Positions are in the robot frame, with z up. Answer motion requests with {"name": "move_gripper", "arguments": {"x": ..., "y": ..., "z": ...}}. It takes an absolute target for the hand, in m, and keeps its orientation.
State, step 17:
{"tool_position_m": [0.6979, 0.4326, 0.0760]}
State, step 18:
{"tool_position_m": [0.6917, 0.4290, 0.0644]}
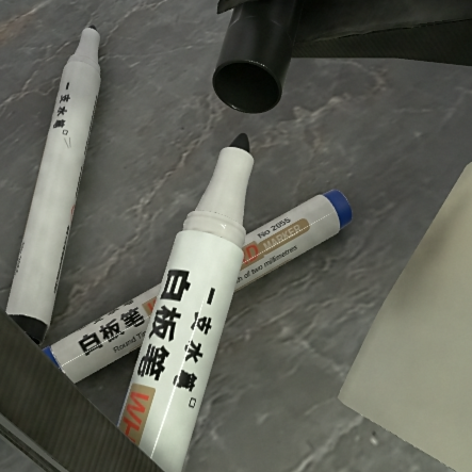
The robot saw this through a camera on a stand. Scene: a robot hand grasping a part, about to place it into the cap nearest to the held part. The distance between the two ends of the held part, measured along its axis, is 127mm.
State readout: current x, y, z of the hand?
[0.6917, 0.4290, 0.0644]

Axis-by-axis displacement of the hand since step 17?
[-0.0062, -0.0036, -0.0116]
